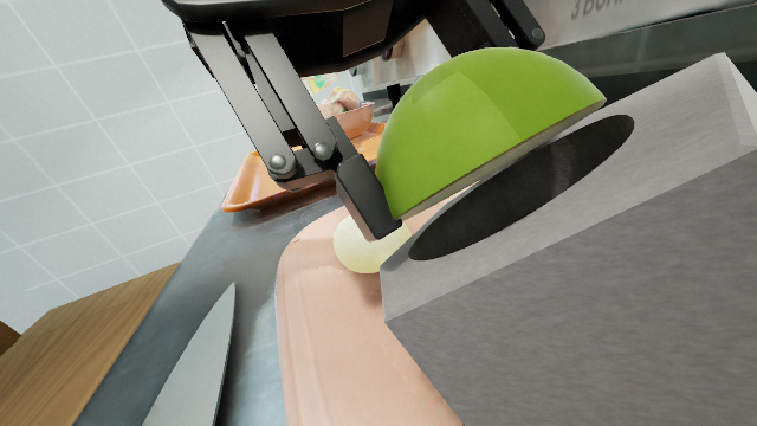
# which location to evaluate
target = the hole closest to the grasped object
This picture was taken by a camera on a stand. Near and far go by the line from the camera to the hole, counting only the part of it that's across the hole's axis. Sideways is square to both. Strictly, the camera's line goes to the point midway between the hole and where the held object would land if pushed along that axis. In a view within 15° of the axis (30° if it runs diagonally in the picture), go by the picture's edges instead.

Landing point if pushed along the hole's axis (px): (491, 195)
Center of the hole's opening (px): (493, 194)
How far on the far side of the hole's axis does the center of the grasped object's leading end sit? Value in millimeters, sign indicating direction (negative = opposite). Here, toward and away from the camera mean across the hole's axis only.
+0.1
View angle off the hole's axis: 78.4°
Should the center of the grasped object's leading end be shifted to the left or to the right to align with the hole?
Right
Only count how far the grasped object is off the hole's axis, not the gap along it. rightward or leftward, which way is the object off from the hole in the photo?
leftward
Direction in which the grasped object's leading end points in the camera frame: [0.48, 0.87, -0.12]
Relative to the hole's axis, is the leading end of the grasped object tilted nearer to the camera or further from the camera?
Nearer
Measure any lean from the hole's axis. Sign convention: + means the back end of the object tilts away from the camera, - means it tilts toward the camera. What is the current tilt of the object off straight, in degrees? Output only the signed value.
+9.4
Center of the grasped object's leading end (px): (477, 178)
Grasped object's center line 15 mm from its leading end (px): (448, 130)
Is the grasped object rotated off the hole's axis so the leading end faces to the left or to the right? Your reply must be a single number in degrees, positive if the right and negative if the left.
-6.1
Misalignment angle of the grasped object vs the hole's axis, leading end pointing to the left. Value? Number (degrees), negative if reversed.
+6.1
